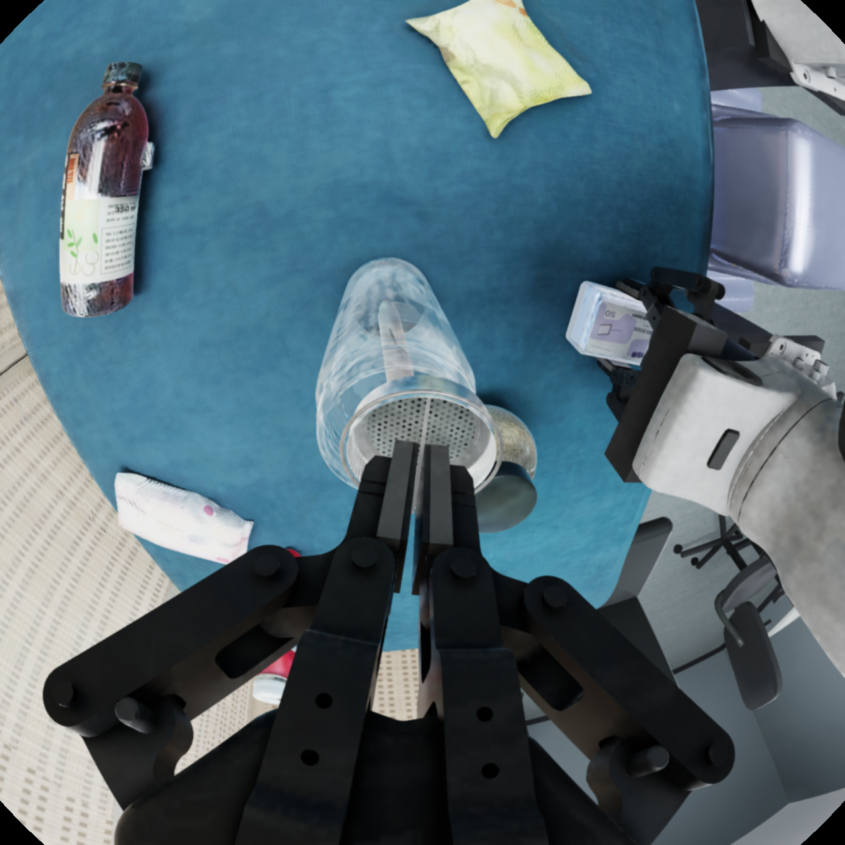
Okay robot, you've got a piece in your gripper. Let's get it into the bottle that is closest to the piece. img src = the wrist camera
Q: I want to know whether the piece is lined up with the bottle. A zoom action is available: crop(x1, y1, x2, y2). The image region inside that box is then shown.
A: crop(210, 220, 600, 610)
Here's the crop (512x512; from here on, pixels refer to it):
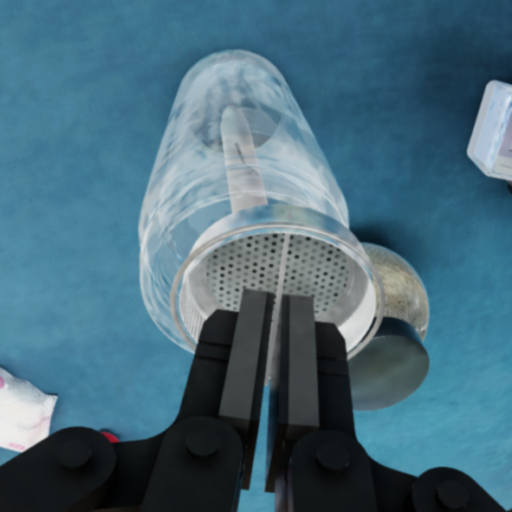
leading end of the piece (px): (277, 275)
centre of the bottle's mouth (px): (249, 287)
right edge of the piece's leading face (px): (363, 269)
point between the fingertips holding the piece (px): (271, 345)
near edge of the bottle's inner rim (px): (235, 197)
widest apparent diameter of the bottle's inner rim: 197 px
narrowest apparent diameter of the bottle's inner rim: 160 px
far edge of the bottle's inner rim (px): (260, 358)
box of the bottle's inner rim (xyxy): [149, 197, 347, 358]
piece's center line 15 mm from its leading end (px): (277, 317)
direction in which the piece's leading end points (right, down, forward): [-0.01, -0.63, 0.77]
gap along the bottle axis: 5 mm
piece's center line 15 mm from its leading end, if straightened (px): (284, 312)
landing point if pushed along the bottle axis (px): (275, 264)

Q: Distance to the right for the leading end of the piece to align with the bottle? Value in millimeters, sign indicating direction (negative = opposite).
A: -8

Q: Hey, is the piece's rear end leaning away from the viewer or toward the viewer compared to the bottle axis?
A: away

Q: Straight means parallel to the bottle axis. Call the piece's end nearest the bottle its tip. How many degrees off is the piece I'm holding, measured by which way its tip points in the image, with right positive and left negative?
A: 6°

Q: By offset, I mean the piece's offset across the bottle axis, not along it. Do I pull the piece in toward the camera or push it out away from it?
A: Push it out away from the camera, 6 mm.

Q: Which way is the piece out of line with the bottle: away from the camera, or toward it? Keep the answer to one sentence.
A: It is out of line toward the camera.
